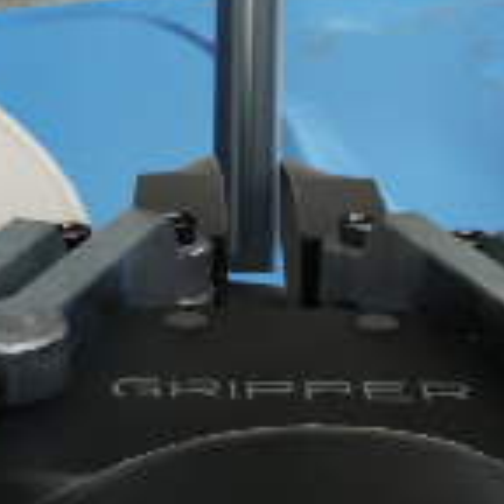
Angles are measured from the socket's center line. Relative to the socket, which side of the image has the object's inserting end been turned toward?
Right
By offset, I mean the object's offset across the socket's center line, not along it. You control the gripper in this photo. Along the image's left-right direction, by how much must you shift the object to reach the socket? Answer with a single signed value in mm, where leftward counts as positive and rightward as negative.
-7.2 mm
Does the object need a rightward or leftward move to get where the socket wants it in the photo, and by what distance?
Rightward, 7.2 mm
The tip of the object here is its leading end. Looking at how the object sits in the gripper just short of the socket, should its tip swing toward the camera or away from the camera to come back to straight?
Its tip should swing 17.7° away from the camera.
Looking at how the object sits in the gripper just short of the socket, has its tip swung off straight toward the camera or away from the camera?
Its tip has swung 17.7° toward the camera.
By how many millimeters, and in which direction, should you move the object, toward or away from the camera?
5.1 mm toward the camera
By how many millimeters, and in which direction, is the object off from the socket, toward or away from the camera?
5.1 mm away from the camera
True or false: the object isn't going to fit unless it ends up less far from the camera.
True
